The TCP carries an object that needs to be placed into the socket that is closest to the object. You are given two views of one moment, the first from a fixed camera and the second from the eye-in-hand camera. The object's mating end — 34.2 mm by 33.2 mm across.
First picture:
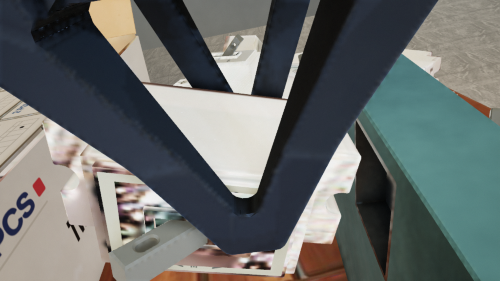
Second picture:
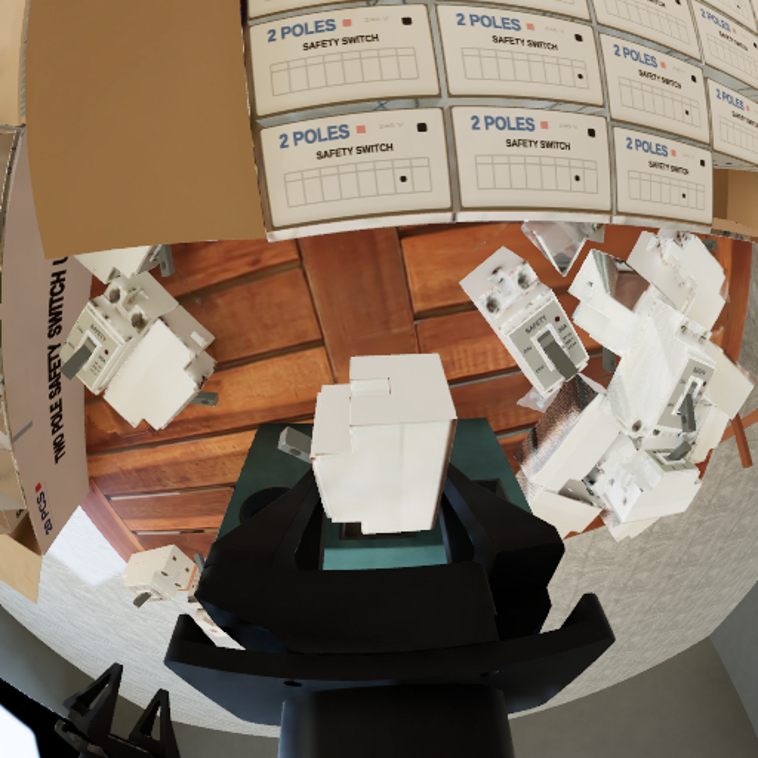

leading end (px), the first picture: (333, 172)
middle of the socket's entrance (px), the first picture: (370, 195)
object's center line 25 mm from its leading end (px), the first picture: (258, 165)
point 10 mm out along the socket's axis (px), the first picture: (337, 199)
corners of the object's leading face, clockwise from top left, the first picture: (334, 104), (364, 156), (332, 248), (313, 182)
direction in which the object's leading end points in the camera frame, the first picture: [0.99, 0.09, 0.07]
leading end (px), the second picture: (395, 501)
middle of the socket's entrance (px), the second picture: (376, 510)
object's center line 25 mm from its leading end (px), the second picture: (396, 474)
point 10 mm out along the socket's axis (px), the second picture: (376, 496)
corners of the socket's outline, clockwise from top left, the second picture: (344, 488), (406, 486), (413, 535), (342, 537)
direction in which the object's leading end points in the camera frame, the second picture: [0.03, 0.74, 0.68]
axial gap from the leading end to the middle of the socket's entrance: 0.89 cm
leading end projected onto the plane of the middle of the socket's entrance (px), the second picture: (395, 514)
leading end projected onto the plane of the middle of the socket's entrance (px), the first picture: (361, 169)

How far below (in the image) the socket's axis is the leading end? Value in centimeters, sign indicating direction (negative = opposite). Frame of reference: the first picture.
-0.83

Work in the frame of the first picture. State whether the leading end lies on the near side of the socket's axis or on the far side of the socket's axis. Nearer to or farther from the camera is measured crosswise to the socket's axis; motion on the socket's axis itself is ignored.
far side

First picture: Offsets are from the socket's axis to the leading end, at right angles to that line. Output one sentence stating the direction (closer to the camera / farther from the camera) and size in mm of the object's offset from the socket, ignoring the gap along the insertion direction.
The object is 5.5 mm farther from the camera.

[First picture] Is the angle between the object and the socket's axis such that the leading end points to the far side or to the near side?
far side

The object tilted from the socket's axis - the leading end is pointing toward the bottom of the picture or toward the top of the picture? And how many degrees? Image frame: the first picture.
11° down

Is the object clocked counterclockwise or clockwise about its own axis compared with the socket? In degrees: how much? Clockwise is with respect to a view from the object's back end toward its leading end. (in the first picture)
0°

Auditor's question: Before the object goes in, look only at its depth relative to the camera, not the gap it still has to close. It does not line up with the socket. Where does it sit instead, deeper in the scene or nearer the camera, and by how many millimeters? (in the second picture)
Nearer the camera, 2.4 mm

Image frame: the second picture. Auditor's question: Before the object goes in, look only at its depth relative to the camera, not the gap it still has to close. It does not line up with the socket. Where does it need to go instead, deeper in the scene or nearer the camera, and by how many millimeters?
Deeper in the scene, 2.4 mm
